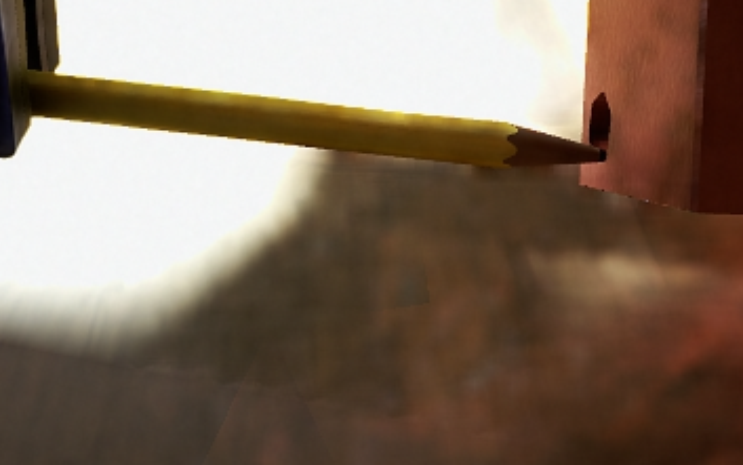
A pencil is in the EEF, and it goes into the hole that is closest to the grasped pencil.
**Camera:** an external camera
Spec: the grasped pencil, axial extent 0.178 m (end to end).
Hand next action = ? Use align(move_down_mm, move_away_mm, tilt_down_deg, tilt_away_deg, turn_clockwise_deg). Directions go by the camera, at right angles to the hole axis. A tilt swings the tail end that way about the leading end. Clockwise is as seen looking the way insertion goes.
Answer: align(-4.8, 8.6, 4, 2, 0)
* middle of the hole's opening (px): (599, 126)
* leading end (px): (607, 156)
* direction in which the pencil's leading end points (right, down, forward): [0.99, 0.11, 0.02]
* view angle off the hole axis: 73°
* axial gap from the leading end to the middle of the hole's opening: 1.2 mm
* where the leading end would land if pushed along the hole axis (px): (614, 156)
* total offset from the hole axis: 9.8 mm
